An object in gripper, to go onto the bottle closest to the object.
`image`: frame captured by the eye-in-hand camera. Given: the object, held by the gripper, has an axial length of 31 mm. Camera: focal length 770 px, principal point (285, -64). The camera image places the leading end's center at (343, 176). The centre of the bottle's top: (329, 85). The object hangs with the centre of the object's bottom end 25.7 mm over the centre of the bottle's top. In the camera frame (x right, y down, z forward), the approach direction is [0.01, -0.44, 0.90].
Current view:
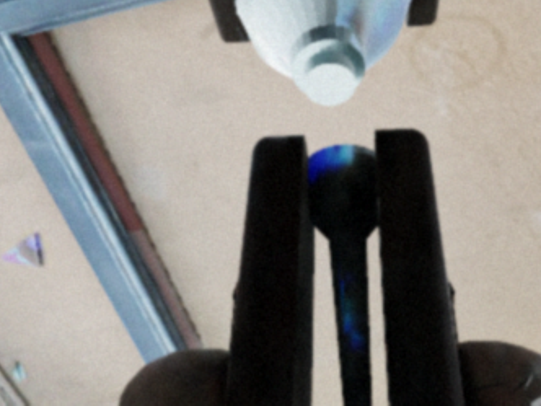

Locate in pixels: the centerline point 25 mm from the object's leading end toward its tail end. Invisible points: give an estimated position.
(356, 358)

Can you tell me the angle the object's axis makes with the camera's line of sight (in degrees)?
51.3°

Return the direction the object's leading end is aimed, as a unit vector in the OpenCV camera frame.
[0.01, -0.56, 0.83]

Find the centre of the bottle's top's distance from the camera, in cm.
13.4 cm

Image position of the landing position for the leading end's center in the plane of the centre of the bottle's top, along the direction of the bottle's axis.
(334, 66)

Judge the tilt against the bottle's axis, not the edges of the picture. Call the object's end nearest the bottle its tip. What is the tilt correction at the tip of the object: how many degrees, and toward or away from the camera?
7.7° away from the camera

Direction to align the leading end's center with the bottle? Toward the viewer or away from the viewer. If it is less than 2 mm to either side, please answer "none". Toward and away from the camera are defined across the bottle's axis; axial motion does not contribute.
Away

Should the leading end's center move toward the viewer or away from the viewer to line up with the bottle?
Away
